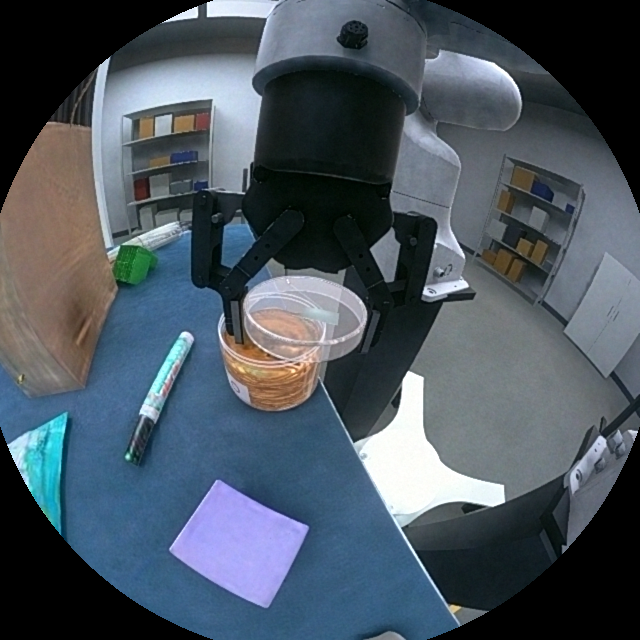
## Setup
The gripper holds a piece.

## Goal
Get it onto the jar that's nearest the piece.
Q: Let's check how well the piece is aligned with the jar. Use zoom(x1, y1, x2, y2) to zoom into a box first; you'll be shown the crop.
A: zoom(190, 180, 480, 470)
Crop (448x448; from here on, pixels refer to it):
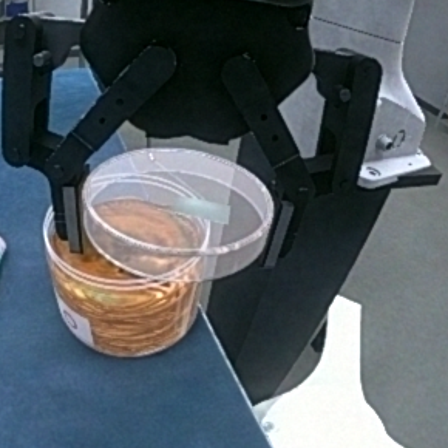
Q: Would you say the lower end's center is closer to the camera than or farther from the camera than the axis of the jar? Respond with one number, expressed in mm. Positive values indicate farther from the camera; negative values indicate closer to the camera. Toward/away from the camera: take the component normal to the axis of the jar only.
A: -6
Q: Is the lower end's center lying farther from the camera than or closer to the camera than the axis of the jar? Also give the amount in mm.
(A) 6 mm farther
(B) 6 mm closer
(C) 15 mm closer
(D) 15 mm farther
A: B
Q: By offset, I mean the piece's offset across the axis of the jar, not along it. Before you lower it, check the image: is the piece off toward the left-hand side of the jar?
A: No
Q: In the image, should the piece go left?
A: Yes
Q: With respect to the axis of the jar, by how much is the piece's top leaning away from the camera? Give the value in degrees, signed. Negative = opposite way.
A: 2.8
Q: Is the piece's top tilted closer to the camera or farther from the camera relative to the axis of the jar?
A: Farther
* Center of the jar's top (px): [126, 218]
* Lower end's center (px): [176, 216]
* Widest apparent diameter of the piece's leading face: 184 px
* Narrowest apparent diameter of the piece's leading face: 111 px
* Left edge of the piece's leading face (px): [84, 211]
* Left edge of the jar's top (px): [45, 215]
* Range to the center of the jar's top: 17.1 cm
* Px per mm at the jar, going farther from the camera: 1.3
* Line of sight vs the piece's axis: 54.3°
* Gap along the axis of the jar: 7 mm
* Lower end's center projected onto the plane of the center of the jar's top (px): [175, 228]
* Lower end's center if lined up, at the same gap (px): [126, 205]
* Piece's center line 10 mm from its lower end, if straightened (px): [178, 198]
